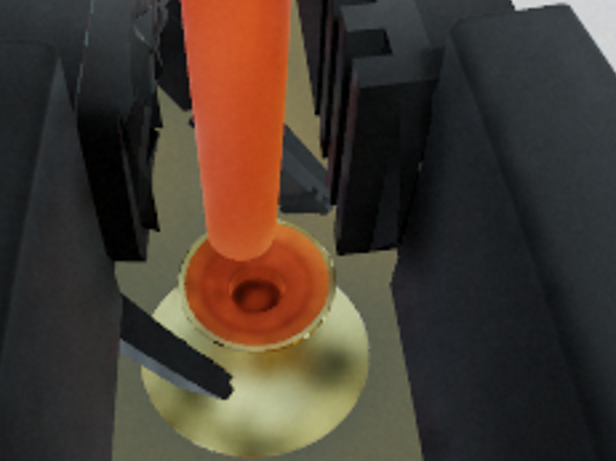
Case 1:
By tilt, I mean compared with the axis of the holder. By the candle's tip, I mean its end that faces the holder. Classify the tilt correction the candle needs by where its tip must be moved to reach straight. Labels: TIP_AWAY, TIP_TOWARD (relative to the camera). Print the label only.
TIP_TOWARD
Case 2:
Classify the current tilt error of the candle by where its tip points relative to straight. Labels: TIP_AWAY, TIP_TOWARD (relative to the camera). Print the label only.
TIP_AWAY
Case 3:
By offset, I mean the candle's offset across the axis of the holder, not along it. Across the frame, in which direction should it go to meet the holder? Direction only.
right
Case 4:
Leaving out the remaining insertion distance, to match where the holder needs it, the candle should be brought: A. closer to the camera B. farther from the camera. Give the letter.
B
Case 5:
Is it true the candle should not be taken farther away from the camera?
No
